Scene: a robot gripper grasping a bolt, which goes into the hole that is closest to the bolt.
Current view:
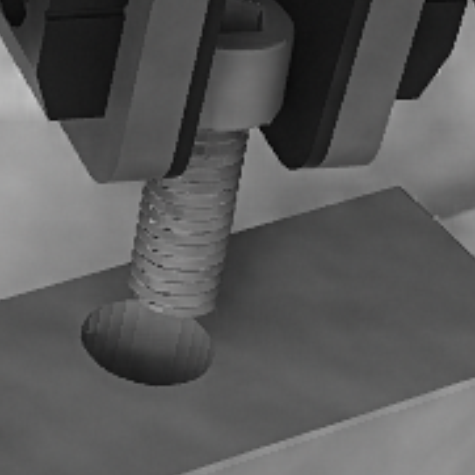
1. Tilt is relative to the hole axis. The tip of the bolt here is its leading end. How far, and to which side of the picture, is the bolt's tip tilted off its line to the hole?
2° to the right

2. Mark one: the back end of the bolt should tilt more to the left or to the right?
right

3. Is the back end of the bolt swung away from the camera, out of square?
Yes

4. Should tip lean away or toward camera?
away

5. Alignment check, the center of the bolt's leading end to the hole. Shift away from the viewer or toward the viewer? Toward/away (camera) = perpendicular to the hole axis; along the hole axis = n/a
toward

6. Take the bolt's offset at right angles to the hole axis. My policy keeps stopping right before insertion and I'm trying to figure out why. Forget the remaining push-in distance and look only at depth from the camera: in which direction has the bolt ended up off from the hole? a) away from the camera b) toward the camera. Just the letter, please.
a
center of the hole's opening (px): (148, 342)
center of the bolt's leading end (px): (172, 292)
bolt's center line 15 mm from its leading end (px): (197, 147)
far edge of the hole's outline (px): (156, 302)
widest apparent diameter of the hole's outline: 135 px
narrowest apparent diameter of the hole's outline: 81 px
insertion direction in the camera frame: [-0.24, 0.72, 0.65]
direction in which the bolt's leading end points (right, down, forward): [-0.21, 0.79, 0.57]
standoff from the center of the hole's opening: 3.4 mm
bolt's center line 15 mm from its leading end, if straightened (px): (202, 157)
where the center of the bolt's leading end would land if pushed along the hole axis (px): (166, 321)
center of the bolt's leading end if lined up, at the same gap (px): (154, 313)
